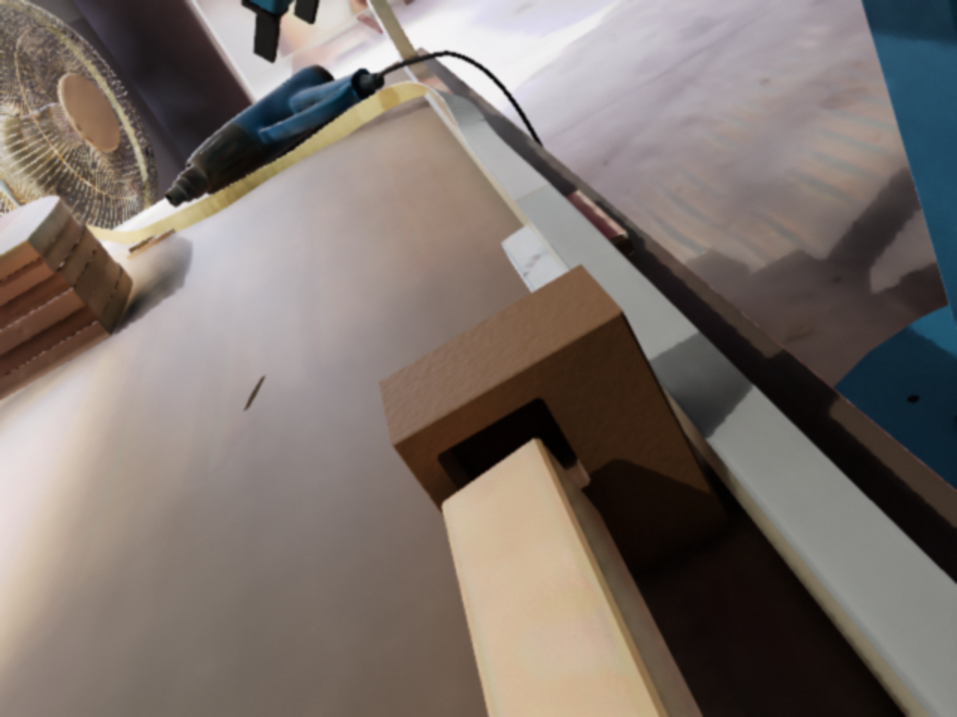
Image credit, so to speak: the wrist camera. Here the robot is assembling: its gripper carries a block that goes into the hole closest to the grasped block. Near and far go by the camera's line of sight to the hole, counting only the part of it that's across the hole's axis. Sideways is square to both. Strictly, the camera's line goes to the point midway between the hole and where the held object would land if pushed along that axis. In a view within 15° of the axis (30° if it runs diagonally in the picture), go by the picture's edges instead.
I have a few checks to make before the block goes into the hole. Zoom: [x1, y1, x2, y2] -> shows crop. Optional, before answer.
[270, 217, 770, 717]
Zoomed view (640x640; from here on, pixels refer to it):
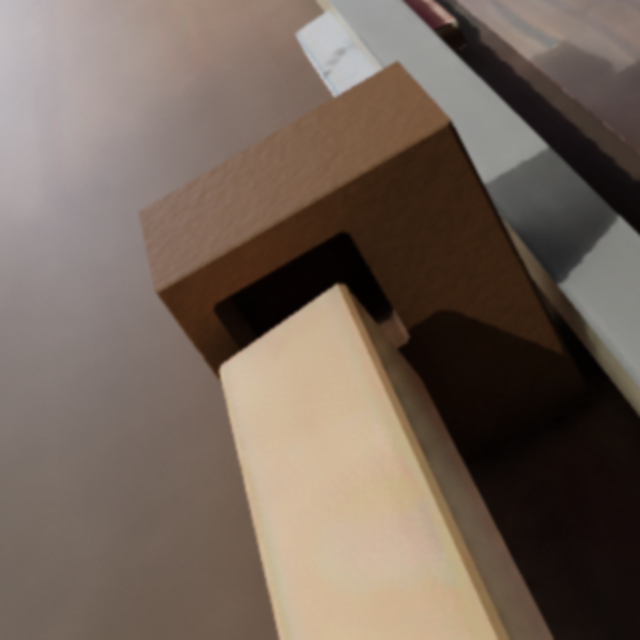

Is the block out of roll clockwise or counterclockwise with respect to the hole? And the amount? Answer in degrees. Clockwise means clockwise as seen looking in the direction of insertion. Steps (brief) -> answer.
Across its leading end, its midline runs from (260, 415) to (382, 330)
Matched to the hole, that would run from (256, 409) to (387, 336)
So it's rolled about 7° counterclockwise
=> 7 deg counterclockwise

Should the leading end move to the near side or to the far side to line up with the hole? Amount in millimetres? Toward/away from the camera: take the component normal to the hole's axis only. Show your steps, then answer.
Leading end at (321, 373), hole at (314, 323)
Gap along the axis ≈ 9.5 mm
Pushed straight in, it lands at (311, 349)
Its miss has a component of 23.2 px to the far side
Scale that way ≈ 3.61 px/mm
Offset = 23.2 / 3.61 = 6.4 mm
=> 6.4 mm to the near side

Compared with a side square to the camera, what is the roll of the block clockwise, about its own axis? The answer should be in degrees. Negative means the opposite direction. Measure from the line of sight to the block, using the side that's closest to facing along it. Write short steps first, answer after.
Across its leading end, its midline runs from (260, 415) to (382, 330)
Square to the camera, that would run from (250, 399) to (391, 347)
So it's rolled about 17° counterclockwise
=> -17

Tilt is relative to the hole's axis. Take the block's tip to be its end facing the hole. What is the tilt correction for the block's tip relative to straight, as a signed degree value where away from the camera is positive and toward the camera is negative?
-2°

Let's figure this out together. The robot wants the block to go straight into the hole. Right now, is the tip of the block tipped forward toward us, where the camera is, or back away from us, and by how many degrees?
Back away from us, 2 degrees.

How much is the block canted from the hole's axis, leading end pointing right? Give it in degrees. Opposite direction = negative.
1

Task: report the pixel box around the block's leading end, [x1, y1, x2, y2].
[215, 278, 422, 461]

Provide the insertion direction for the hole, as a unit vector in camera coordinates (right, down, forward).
[-0.19, -0.41, 0.89]

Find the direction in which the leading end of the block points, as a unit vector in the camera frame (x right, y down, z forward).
[-0.16, -0.40, 0.90]

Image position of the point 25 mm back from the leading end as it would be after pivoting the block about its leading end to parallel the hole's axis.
(349, 442)
